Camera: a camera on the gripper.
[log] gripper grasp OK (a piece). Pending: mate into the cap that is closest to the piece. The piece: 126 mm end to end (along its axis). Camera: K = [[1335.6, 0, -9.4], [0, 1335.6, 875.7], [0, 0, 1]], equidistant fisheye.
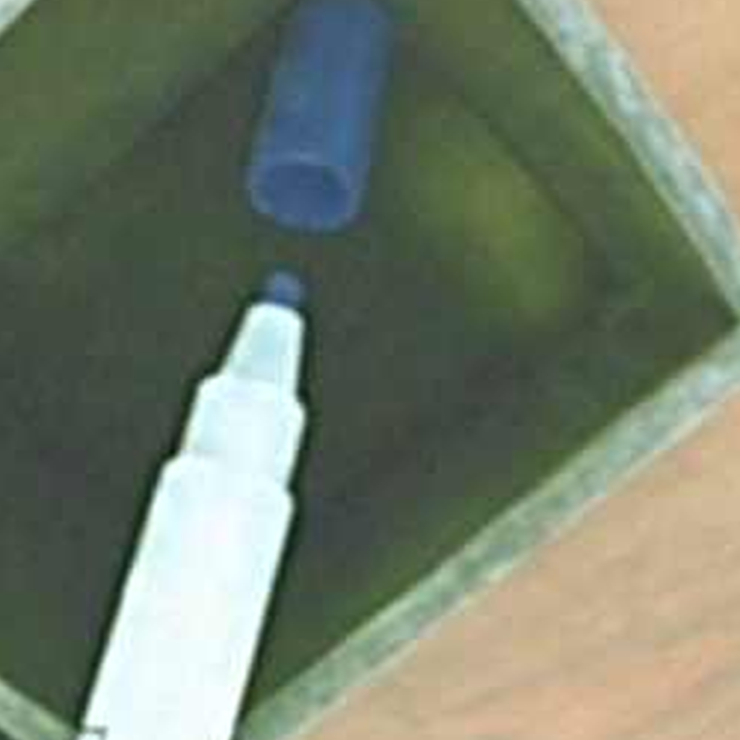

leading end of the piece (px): (286,281)
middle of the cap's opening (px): (302,193)
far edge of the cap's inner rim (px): (296,220)
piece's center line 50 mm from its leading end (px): (176,661)
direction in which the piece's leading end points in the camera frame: [0.30, -0.95, 0.10]
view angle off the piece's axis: 56°
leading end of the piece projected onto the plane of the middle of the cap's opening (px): (312,169)

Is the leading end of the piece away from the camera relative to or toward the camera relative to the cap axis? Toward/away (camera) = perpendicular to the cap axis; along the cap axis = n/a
toward

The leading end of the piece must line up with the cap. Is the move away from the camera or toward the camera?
away

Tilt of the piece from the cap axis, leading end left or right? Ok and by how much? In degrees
right, 2°

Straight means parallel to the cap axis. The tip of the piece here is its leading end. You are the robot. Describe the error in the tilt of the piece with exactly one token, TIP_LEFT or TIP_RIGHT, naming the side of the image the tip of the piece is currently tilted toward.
TIP_RIGHT

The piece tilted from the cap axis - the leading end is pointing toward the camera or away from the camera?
toward
